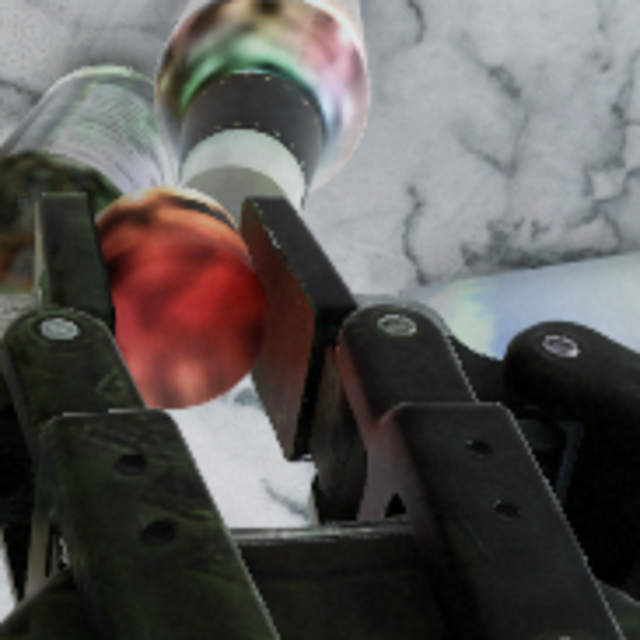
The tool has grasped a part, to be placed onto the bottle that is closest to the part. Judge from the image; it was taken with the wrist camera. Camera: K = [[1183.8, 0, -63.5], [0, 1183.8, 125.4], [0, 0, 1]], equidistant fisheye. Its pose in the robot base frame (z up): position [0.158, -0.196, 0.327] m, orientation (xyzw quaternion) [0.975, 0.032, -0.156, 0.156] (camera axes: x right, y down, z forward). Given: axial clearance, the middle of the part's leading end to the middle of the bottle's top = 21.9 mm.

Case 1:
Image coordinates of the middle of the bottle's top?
(232, 227)
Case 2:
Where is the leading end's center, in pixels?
(159, 265)
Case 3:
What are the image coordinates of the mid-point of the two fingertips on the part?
(157, 255)
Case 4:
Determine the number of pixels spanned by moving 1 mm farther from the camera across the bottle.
5.7
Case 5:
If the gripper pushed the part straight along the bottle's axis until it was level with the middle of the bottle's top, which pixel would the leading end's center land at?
(178, 210)
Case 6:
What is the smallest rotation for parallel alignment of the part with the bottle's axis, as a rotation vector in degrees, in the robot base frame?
[0, -17, 0]
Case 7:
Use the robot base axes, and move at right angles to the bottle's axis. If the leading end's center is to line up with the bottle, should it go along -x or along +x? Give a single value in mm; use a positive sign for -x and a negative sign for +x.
-9.0
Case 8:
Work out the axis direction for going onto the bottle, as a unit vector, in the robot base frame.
[0.00, 0.00, -1.00]
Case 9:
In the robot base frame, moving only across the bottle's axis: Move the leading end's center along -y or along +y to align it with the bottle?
-y
